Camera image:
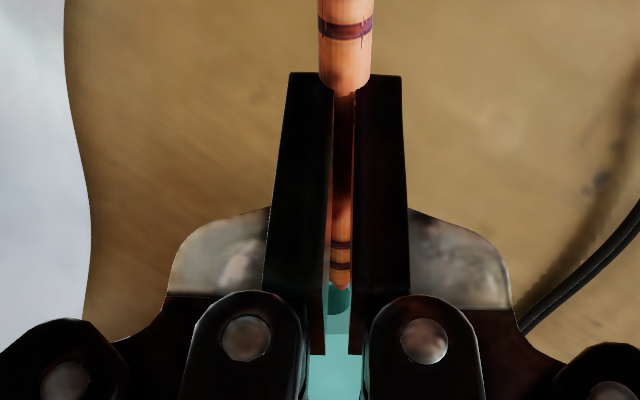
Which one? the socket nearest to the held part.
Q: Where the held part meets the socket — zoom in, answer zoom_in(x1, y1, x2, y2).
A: zoom_in(250, 200, 420, 370)
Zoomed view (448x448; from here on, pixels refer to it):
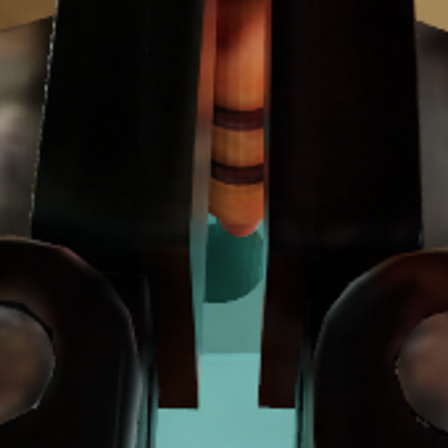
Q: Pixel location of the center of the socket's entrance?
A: (213, 255)
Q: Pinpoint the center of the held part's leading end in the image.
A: (239, 222)
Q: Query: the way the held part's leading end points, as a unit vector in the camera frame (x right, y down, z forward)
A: [0.02, 0.69, 0.72]
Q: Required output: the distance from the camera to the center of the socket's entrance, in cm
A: 12.9 cm
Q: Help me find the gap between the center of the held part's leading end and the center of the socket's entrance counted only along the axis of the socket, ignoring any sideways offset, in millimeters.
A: 2.0 mm
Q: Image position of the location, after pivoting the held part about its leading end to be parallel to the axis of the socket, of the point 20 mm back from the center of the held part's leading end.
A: (258, 59)
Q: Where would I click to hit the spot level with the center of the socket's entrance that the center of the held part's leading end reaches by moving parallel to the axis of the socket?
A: (238, 237)
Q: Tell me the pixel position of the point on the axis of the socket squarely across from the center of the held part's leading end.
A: (214, 241)
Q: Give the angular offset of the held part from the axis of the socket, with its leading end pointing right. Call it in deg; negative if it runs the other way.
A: 3.5
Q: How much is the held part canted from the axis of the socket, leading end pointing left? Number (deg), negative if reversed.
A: -3.5
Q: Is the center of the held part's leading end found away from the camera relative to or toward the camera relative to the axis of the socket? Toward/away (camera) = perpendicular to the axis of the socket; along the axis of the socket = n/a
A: away
